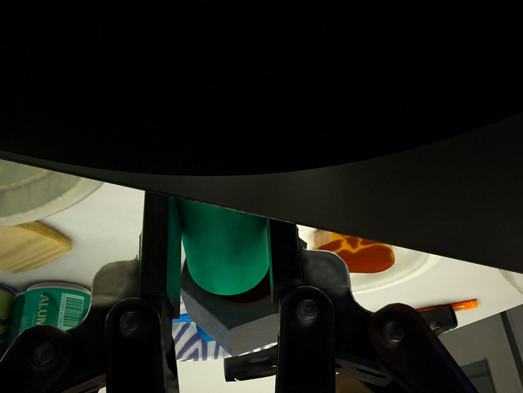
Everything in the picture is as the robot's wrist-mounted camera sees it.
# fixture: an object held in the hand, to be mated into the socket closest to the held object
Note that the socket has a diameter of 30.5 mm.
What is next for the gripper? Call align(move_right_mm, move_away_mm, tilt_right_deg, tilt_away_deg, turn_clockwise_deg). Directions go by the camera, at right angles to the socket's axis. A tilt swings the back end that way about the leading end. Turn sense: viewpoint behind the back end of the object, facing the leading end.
align(5.3, 3.5, 1, -10, 0)
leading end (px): (229, 259)
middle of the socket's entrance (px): (244, 263)
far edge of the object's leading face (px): (227, 226)
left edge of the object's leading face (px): (187, 262)
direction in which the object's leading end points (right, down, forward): [0.02, 0.64, 0.76]
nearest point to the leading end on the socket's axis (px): (243, 249)
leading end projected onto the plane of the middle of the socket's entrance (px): (230, 272)
